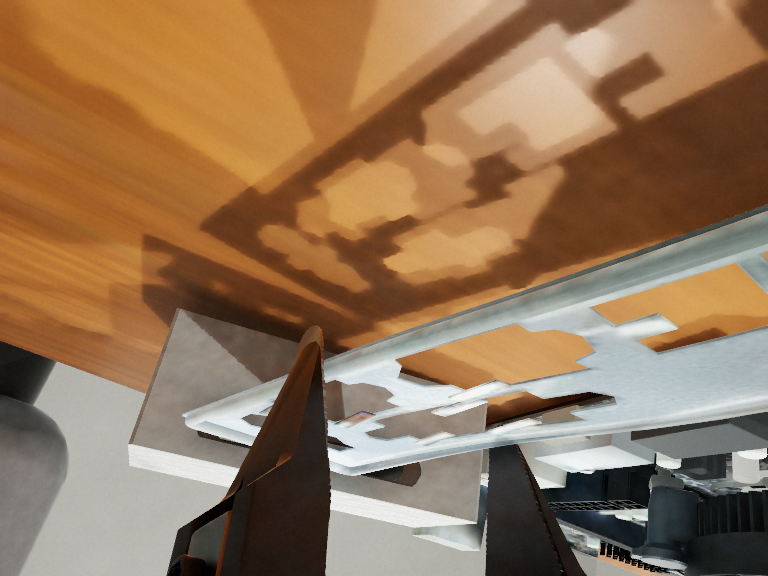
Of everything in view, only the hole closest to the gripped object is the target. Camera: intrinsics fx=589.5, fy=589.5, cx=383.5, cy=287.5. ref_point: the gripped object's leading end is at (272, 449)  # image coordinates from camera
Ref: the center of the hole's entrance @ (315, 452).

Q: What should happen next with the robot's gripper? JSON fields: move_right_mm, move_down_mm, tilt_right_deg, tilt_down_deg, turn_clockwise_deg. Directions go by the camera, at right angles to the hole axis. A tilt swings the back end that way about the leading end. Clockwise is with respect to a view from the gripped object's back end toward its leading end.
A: {"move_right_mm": 13.4, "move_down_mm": -0.9, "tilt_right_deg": -18, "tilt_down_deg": 0, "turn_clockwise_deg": 0}
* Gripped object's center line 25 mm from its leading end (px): (327, 435)
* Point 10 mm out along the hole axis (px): (325, 447)
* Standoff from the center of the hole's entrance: 0.85 cm
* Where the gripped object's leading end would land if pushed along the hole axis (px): (266, 453)
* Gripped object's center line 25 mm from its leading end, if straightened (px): (295, 433)
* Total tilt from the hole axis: 18°
